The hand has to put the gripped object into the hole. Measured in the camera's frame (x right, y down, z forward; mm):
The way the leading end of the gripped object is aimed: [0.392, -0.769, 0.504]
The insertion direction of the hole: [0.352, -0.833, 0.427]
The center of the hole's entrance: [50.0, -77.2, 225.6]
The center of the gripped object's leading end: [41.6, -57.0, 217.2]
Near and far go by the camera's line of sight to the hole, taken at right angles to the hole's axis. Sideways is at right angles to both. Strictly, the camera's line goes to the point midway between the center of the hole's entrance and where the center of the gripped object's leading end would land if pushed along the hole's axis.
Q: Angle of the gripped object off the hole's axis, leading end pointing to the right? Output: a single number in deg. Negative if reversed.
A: 3
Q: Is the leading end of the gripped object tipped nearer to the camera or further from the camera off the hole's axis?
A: Further
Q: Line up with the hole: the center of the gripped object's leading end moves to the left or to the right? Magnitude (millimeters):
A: 0.0 mm
